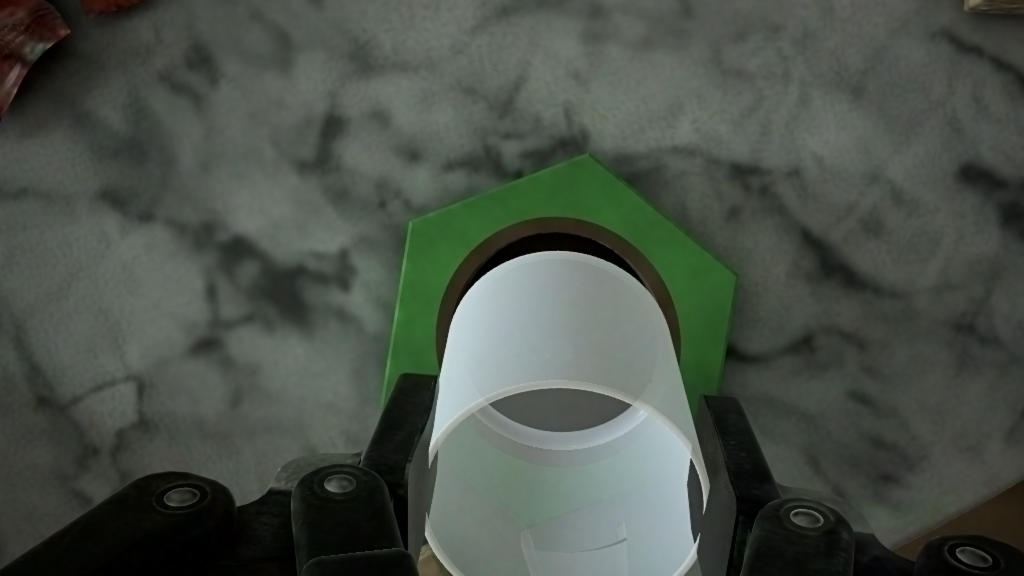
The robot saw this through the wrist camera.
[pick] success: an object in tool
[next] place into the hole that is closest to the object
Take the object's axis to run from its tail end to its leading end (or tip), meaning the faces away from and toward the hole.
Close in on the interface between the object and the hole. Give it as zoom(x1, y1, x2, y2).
zoom(330, 96, 810, 576)
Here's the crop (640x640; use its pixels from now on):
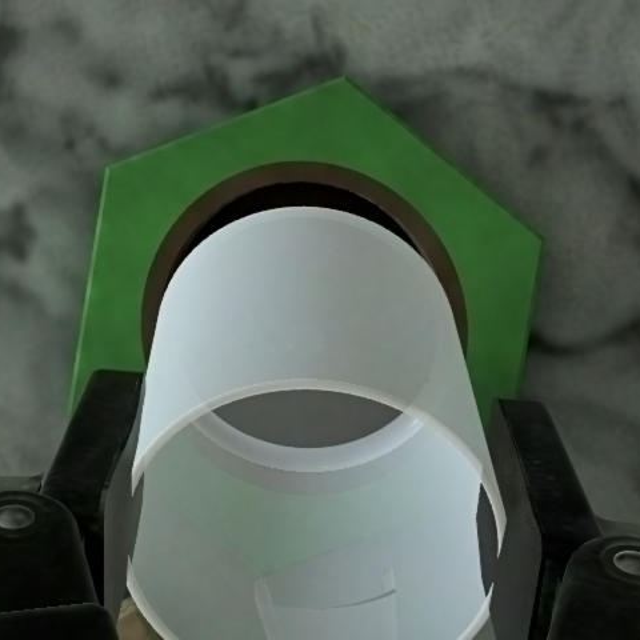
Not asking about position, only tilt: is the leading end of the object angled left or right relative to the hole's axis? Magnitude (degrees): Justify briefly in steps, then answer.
Leading end at (305,337)
30 mm back along its center line: (306,456)
If it were straight, that would be at (305,362)
The difference has a component of 1.0 px right
At about 7.79 px/mm, that's 1.0 / 7.79 = 0.1 mm
Its tail end leans asin(0.1 / 30) = 0° that way
Answer: 0 degrees
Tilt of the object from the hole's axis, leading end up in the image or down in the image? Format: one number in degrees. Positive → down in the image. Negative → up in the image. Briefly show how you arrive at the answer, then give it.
Leading end at (305,337)
30 mm back along its center line: (306,456)
If it were straight, that would be at (305,362)
The difference has a component of 97.6 px down in the image
At about 7.74 px/mm, that's 97.6 / 7.74 = 12.6 mm
Its tail end leans asin(12.6 / 30) = 25° that way, so its leading end points up in the image
Answer: -25
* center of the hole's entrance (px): (303,329)
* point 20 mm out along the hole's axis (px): (302,342)
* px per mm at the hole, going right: 6.3
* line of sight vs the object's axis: 31 degrees
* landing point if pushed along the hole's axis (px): (305,329)
